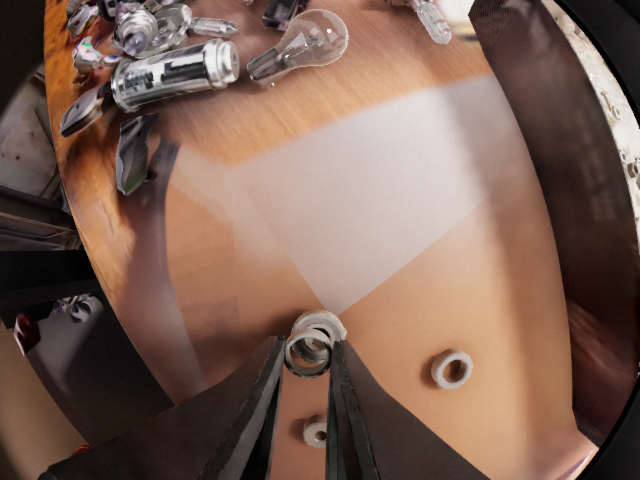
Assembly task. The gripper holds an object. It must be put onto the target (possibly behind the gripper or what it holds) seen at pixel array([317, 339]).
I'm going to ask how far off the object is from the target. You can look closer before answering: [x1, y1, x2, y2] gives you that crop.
[240, 280, 380, 420]
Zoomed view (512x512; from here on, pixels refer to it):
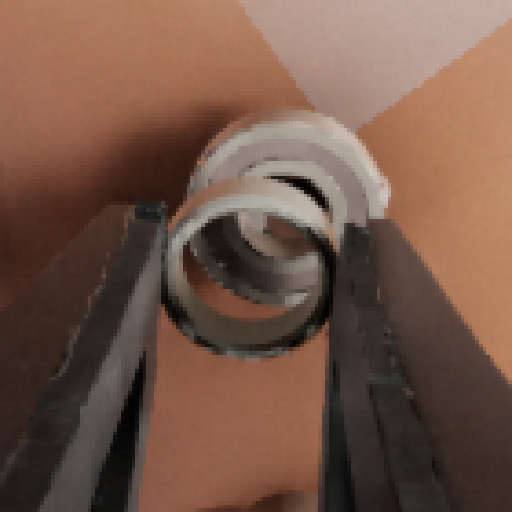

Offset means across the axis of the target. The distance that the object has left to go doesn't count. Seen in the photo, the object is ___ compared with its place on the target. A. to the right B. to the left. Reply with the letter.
B

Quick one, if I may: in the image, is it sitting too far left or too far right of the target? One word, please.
left

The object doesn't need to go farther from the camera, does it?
No, it doesn't.

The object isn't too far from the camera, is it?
Yes, it is.

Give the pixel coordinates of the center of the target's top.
(284, 218)

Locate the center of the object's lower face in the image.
(251, 255)

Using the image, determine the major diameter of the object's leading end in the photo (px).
175 px

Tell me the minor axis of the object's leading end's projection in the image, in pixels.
157 px

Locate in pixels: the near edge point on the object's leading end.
(258, 174)

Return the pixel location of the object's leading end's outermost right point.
(338, 263)

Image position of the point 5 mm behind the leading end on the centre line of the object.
(248, 274)

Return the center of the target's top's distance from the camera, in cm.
11.2 cm

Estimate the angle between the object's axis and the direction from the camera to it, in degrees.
22°

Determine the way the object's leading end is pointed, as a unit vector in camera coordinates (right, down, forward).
[0.01, 0.01, 1.00]

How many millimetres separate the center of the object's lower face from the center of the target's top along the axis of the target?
7 mm

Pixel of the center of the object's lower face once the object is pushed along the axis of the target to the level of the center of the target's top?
(254, 232)

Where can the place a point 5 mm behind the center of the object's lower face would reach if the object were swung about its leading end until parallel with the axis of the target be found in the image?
(248, 274)
